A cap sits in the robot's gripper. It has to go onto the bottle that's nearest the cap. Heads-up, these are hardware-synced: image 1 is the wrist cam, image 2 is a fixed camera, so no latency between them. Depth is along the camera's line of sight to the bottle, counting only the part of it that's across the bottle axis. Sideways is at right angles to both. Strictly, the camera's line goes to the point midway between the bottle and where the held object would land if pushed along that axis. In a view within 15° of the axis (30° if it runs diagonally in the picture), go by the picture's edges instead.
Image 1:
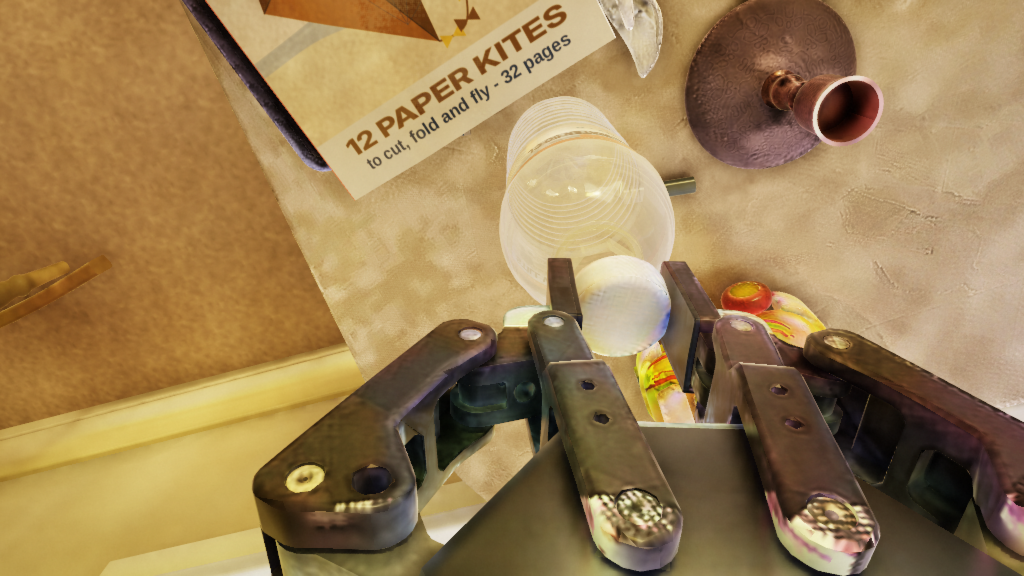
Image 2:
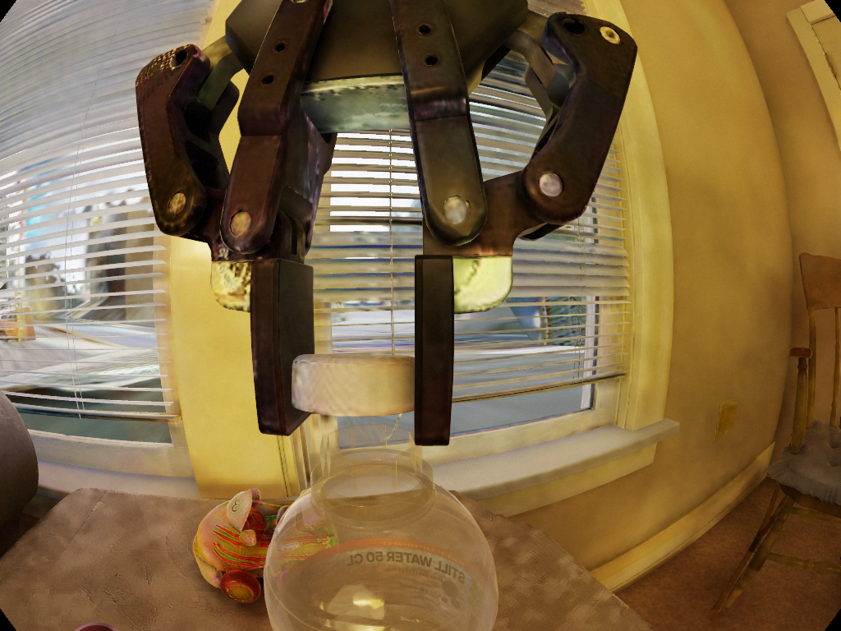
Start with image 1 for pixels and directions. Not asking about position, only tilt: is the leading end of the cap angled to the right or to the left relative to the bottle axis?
right
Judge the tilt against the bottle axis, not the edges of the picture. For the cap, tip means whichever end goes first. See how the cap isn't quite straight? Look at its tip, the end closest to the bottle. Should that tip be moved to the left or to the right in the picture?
Left
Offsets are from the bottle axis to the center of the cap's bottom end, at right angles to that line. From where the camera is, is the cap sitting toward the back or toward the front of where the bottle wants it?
back
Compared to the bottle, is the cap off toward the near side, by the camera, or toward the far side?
Toward the far side, 1.9 mm.
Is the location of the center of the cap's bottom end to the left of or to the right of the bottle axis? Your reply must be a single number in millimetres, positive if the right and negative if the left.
2.4
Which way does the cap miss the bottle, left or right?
right
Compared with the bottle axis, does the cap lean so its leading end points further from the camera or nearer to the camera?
nearer
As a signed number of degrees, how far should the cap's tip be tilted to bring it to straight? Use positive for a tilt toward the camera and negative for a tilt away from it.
-7°
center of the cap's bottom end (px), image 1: (615, 297)
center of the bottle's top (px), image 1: (602, 282)
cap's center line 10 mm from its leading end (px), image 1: (620, 318)
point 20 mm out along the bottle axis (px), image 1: (612, 313)
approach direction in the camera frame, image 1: [0.01, -0.43, 0.90]
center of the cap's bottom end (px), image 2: (356, 404)
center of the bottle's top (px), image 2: (370, 440)
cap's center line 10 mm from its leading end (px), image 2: (356, 360)
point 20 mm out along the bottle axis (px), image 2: (367, 354)
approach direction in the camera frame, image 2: [0.01, 1.00, 0.05]
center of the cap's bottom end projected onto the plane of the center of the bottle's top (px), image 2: (358, 438)
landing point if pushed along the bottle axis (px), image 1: (611, 285)
